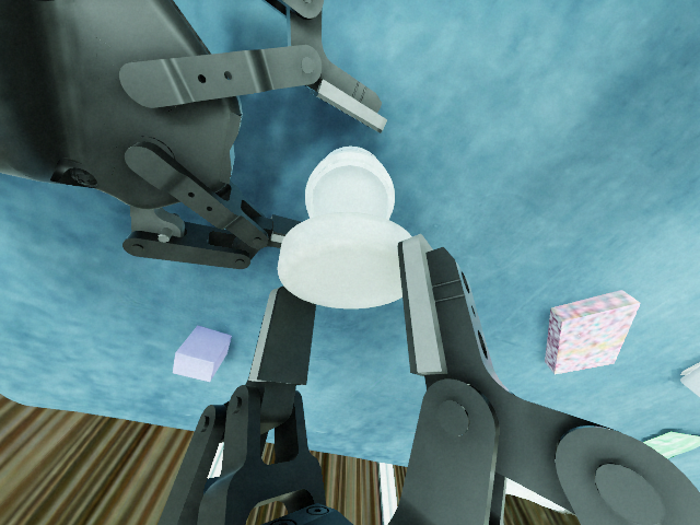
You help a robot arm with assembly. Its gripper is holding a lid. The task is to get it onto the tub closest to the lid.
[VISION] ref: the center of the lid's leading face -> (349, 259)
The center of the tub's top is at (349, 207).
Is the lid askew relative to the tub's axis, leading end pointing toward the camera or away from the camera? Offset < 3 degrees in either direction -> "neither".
toward
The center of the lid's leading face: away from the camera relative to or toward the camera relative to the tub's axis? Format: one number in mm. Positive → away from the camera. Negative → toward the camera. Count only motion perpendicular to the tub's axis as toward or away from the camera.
11.2
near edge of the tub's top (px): (351, 160)
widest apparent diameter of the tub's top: 85 px
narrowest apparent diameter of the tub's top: 82 px
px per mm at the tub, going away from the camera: 1.9
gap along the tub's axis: 32.9 mm
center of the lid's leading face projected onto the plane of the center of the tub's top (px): (350, 227)
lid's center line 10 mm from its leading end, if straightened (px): (348, 273)
